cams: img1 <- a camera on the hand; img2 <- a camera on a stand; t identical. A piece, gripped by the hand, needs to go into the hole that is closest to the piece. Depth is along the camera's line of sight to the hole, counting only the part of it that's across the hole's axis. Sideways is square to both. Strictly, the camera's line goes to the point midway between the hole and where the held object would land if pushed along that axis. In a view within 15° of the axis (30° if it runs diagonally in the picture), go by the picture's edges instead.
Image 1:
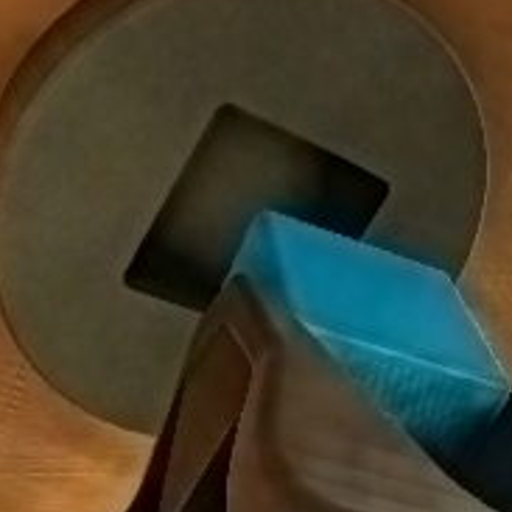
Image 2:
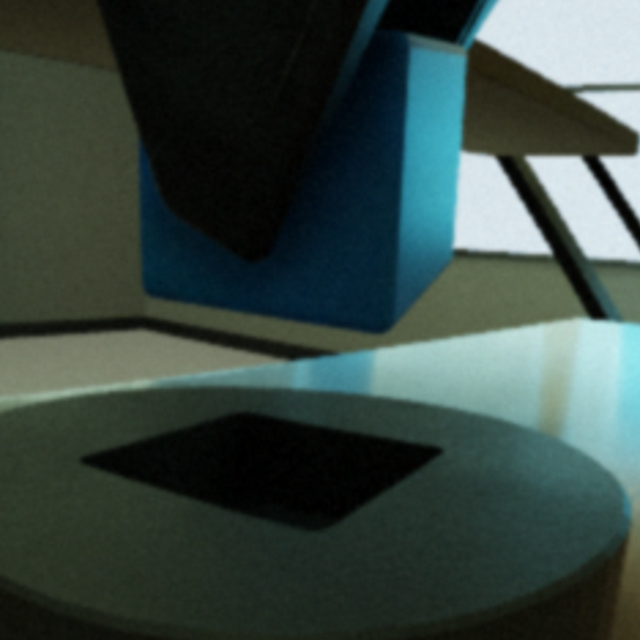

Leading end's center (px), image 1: [315, 322]
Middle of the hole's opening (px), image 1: [260, 232]
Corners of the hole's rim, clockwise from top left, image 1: [221, 99], [394, 184], [292, 344], [118, 284]
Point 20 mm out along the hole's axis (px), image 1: [308, 294]
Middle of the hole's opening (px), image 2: [270, 457]
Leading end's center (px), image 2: [309, 280]
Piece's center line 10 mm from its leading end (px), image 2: [311, 196]
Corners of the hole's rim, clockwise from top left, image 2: [71, 459], [242, 410], [448, 448], [318, 534]
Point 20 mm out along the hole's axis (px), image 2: [276, 293]
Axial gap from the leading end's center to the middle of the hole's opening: 21.7 mm
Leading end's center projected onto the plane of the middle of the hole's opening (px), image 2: [301, 457]
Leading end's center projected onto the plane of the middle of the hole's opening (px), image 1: [263, 252]
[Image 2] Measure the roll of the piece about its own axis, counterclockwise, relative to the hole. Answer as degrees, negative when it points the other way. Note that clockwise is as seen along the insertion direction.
8
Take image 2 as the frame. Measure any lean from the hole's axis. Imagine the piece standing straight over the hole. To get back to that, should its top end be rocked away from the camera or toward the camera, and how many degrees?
Away from the camera, 13 degrees.
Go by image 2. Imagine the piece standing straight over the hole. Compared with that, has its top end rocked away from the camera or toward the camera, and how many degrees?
Toward the camera, 13 degrees.
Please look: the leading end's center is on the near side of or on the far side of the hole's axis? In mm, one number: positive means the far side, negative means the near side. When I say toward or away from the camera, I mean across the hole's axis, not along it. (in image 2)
0.5
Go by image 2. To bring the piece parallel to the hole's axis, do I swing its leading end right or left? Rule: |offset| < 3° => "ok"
ok
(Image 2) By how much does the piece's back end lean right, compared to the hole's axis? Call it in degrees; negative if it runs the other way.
-2
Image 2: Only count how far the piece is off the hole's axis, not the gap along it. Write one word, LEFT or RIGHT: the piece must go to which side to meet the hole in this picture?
LEFT
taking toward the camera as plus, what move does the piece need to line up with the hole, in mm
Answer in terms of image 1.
+3.5 mm
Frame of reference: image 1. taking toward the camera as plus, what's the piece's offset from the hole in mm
-3.5 mm
